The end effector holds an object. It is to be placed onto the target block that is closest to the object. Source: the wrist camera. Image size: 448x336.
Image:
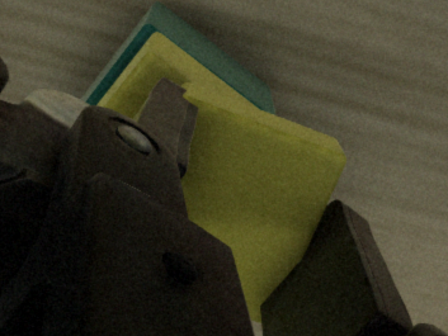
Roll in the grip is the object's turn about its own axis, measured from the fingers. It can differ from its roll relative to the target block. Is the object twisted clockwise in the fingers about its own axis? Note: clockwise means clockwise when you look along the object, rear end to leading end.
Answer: No
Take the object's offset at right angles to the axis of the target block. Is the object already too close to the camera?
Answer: No
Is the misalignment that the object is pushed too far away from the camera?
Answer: Yes
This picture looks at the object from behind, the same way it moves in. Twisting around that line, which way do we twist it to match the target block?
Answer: Clockwise.
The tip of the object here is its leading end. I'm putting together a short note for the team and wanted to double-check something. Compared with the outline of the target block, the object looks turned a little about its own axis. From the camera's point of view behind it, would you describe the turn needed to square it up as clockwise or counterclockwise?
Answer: Clockwise
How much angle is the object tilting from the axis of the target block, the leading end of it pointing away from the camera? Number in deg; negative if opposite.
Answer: 4
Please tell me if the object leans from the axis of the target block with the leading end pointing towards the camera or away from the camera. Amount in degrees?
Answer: Away, 4°
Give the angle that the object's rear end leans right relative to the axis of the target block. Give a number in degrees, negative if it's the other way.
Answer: 0
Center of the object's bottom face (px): [227, 193]
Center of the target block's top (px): [157, 172]
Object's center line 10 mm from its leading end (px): [228, 216]
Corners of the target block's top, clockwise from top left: [148, 49], [281, 150], [166, 280], [34, 193]
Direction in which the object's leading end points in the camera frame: [-0.07, -0.31, 0.95]
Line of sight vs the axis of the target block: 24°
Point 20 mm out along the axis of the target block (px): [147, 226]
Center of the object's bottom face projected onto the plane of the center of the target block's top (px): [227, 189]
